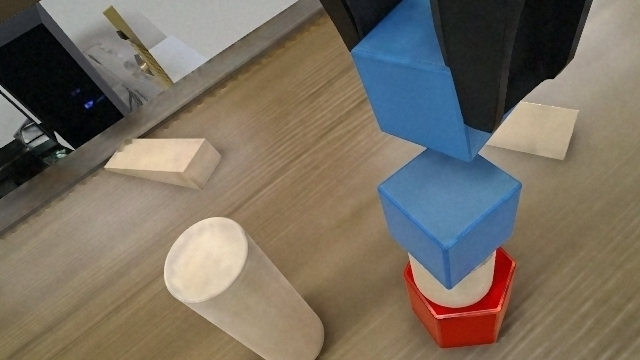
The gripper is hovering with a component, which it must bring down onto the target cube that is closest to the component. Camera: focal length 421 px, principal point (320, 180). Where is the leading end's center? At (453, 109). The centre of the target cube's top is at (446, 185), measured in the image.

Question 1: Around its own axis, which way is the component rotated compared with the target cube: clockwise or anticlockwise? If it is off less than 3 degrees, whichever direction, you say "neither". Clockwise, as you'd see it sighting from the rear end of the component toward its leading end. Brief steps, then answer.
Across its leading end, its midline runs from (410, 97) to (504, 123)
Matched to the target cube, that would run from (417, 91) to (496, 131)
So it's rolled about 12° anticlockwise
Answer: anticlockwise

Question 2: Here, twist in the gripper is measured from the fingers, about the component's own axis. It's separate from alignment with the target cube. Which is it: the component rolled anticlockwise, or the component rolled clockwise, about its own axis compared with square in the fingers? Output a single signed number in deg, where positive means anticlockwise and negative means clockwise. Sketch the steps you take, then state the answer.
Across its leading end, its midline runs from (410, 97) to (504, 123)
Square in the fingers, that would run from (416, 91) to (497, 131)
So it's rolled about 11° anticlockwise
Answer: 11

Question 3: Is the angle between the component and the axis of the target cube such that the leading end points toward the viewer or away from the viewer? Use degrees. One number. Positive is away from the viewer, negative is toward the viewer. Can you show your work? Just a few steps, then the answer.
If it were straight, the component would be seen about 45° from end-on
It's seen about 48° from end-on
Its rear end leans 48 - 45 = 3° away from the viewer, so its leading end points toward the viewer
Answer: -3

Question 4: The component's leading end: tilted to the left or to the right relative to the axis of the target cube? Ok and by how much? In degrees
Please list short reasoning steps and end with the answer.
Leading end at (453, 109)
10 mm back along its center line: (447, 81)
If it were straight, that would be at (452, 82)
The difference has a component of 5.0 px to the left
At about 4.05 px/mm, that's 5.0 / 4.05 = 1.2 mm
Its rear end leans asin(1.2 / 10) = 7° that way, so its leading end points to the right
Answer: right, 7 degrees

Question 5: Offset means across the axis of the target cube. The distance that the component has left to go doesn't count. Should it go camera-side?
Yes.

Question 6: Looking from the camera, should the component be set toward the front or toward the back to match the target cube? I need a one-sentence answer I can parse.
It should be set toward the front.

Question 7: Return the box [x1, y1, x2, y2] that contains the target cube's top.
[374, 131, 526, 250]

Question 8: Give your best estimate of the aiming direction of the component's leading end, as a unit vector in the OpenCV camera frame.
[0.37, 0.61, 0.70]

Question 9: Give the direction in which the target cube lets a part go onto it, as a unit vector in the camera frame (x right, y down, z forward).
[0.26, 0.59, 0.77]

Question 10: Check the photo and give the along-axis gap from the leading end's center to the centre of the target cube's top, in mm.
12.3 mm

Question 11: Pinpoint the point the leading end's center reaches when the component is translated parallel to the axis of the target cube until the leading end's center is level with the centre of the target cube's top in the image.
(454, 139)
